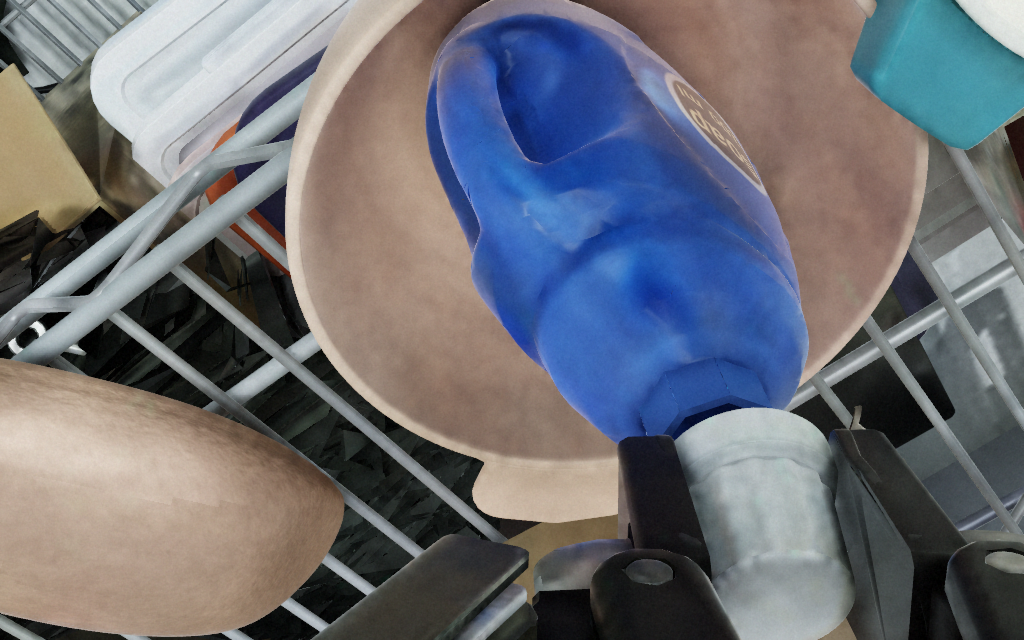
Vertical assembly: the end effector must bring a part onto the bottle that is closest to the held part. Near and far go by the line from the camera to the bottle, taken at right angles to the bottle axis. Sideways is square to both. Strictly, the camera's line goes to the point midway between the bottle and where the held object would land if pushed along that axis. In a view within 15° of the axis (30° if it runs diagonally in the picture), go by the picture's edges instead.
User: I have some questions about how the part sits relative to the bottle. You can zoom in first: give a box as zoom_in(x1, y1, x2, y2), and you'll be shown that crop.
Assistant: zoom_in(580, 200, 1020, 640)
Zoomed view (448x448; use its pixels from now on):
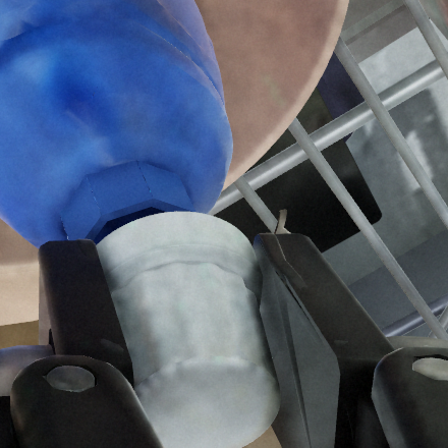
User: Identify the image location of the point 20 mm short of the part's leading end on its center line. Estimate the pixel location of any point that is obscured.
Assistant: [196, 392]
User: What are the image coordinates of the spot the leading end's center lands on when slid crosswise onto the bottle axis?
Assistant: [158, 296]
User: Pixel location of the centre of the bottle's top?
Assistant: [140, 251]
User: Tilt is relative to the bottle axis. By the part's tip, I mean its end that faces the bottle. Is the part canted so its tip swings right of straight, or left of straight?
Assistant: Right
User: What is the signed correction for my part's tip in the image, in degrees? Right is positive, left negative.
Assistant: -5.7°
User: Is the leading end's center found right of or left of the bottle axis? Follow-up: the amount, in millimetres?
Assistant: Right, 2 mm
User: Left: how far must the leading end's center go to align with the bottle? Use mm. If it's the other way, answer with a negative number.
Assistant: 2
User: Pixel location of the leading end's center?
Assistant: [165, 276]
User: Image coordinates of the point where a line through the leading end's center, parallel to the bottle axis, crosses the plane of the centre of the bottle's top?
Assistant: [146, 230]
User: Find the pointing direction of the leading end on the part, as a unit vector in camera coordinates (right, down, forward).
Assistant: [-0.04, -0.63, 0.78]
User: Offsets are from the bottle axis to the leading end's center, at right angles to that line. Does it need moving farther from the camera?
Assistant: Yes.
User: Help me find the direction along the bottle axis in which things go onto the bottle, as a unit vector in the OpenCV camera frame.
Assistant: [-0.14, -0.60, 0.79]
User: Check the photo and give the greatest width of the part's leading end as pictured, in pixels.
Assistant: 181 px
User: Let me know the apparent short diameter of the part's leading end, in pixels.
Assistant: 123 px
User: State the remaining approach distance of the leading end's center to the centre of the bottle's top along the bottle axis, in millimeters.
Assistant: 9 mm
